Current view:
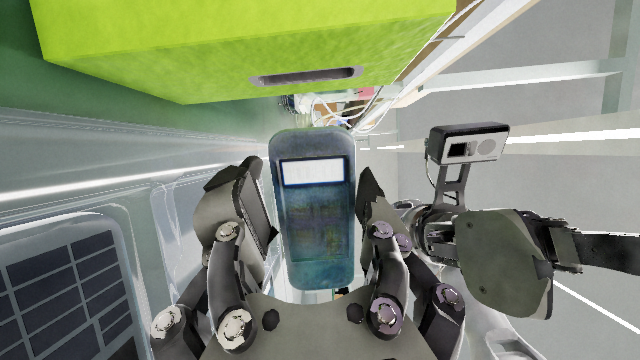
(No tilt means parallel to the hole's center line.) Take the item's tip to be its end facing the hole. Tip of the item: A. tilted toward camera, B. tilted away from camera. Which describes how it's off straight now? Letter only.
A
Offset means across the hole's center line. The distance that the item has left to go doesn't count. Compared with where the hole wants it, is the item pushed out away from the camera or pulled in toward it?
Pulled in
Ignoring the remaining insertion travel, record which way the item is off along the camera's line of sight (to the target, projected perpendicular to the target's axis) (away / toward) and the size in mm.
Toward, 3.1 mm
